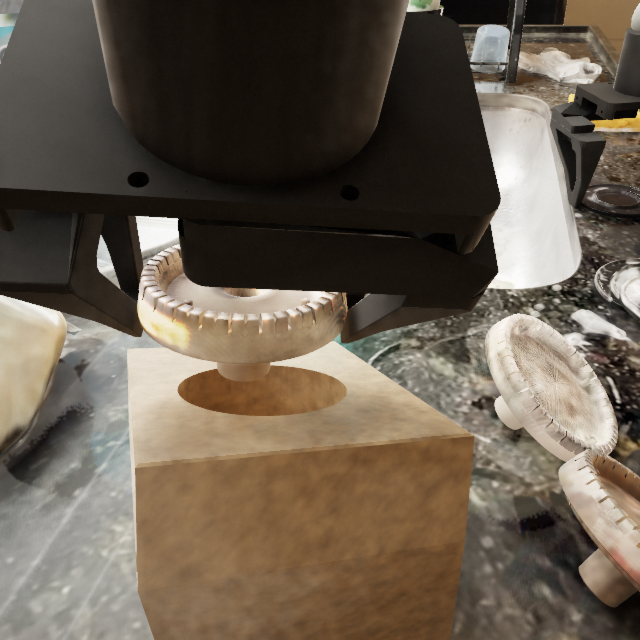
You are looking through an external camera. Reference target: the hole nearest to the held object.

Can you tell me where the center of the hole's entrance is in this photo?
(263, 387)

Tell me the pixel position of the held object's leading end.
(243, 367)

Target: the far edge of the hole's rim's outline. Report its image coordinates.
(262, 365)

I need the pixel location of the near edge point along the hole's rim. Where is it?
(264, 416)

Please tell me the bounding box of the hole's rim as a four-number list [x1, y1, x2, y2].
[177, 365, 346, 415]

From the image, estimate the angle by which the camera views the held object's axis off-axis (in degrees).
56.7 degrees

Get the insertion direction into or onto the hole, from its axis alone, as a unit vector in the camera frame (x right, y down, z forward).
[-0.04, 0.98, 0.19]

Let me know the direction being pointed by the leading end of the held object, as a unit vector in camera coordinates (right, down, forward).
[-0.07, 0.88, 0.48]

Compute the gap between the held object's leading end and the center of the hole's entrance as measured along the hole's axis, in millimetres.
7 mm

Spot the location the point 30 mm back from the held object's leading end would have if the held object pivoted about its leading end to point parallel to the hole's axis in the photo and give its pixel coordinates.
(244, 284)

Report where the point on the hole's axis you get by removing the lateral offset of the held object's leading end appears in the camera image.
(263, 367)

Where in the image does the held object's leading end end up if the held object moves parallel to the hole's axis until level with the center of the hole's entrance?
(243, 386)

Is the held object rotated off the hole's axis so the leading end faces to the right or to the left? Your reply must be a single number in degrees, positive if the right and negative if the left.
-0.2

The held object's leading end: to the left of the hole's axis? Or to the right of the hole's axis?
left

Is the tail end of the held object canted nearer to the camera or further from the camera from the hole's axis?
nearer

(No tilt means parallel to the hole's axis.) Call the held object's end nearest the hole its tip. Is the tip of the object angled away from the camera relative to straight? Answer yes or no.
yes

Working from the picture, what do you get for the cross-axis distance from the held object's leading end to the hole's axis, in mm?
7 mm
